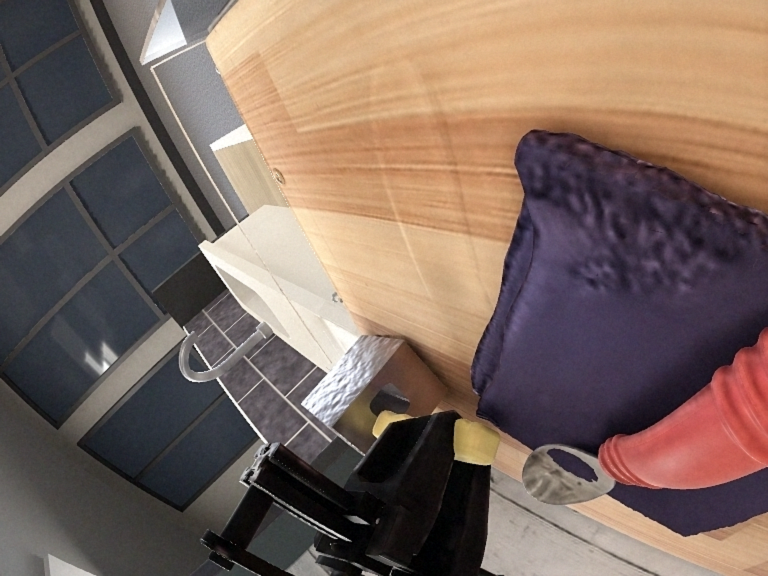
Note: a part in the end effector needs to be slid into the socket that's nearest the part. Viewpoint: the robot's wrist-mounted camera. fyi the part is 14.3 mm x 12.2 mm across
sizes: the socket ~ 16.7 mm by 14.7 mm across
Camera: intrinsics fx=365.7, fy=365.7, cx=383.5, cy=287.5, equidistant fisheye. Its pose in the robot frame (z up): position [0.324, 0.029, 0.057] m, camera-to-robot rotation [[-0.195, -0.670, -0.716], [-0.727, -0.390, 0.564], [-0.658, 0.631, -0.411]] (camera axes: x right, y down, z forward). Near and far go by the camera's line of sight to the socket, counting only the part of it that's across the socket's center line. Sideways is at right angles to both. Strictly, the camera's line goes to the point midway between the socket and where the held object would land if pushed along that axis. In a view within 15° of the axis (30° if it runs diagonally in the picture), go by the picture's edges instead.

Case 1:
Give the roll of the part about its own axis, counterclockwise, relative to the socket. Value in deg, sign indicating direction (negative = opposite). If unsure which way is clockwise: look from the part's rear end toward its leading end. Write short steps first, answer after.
Across its leading end, its midline runs from [382, 439] to [391, 414]
Matched to the socket, that would run from [379, 438] to [394, 416]
So it's rolled about 15° counterclockwise
So: 15

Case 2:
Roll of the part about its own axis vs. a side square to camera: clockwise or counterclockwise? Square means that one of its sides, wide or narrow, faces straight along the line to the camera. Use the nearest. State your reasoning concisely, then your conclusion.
Across its leading end, its midline runs from [382, 439] to [391, 414]
Square to the camera, that would run from [383, 440] to [389, 414]
So it's rolled about 10° clockwise
So: clockwise

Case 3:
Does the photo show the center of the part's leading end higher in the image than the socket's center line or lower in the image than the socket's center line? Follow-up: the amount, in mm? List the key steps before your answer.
Leading end at [386, 427], socket at [390, 405]
Gap along the axis ≈ 3.3 mm
Pushed straight in, it lands at [382, 425]
Its miss has a component of 20.9 px down in the image
Scale that way ≈ 2.37 px/mm
Offset = 20.9 / 2.37 = 8.8 mm
So: 8.8 mm lower

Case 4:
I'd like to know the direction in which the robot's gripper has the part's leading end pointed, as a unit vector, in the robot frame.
[-0.62, 0.77, 0.14]

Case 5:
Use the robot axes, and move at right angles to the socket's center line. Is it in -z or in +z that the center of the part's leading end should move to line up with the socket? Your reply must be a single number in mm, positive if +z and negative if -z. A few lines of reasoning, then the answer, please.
Move down in the image ≈ -8.8 mm, along [-0.26, -0.18, 0.95]
Move away from the camera ≈ -1.1 mm, along [-0.78, -0.54, -0.32]
z: -8.8 × 0.95 + -1.1 × -0.32 = -8.0 mm
So: -8.0

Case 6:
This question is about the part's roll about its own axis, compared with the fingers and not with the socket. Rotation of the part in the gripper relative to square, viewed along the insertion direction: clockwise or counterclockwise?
Counterclockwise

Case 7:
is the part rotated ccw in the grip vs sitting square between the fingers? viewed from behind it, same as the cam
yes

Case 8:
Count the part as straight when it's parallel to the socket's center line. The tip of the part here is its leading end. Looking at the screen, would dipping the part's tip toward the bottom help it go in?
No

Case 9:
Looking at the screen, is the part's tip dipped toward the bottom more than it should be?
Yes
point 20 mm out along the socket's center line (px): [417, 416]
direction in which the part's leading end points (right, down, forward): [-0.54, 0.20, 0.82]
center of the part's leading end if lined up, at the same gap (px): [394, 407]
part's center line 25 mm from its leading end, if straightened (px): [422, 445]
